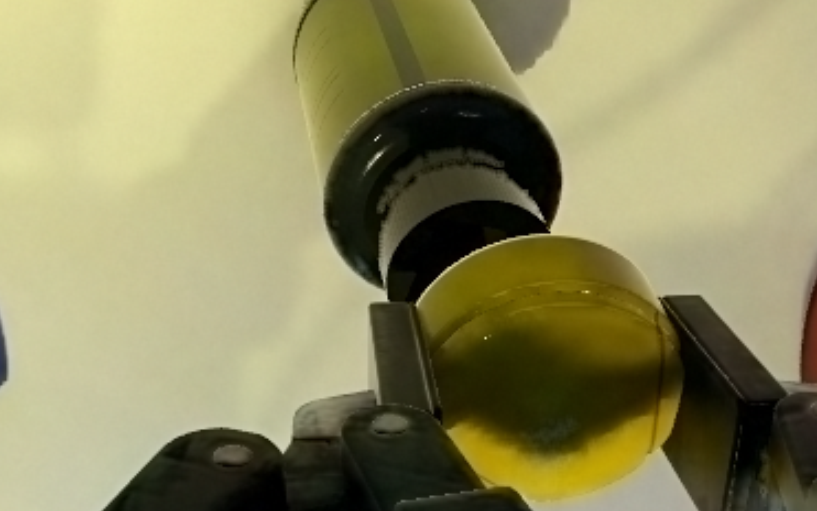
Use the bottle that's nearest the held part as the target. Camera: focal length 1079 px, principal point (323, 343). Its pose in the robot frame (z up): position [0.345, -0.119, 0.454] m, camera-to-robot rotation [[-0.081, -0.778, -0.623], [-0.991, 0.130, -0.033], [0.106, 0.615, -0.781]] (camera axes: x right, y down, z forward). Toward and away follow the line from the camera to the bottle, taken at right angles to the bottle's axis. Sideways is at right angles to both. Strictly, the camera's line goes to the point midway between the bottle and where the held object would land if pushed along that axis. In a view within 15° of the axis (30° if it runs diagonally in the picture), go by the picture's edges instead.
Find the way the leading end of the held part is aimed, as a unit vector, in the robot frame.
[0.02, -0.07, -1.00]
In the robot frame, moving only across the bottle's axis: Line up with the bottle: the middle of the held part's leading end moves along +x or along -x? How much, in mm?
-x, 10.1 mm
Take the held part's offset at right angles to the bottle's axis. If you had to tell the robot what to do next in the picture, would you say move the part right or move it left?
I'd say move it left.
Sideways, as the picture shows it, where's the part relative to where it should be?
Too far right
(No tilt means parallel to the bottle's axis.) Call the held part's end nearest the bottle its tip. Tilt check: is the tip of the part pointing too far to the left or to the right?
right
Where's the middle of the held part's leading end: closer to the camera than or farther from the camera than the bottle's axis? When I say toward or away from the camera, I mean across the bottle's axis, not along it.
Closer
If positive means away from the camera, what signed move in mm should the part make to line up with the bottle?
+9.0 mm
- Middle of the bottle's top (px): (471, 275)
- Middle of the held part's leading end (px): (530, 339)
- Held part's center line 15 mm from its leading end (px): (549, 405)
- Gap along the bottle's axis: 33.0 mm
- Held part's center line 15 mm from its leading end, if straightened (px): (556, 402)
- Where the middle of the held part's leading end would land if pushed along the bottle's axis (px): (483, 227)
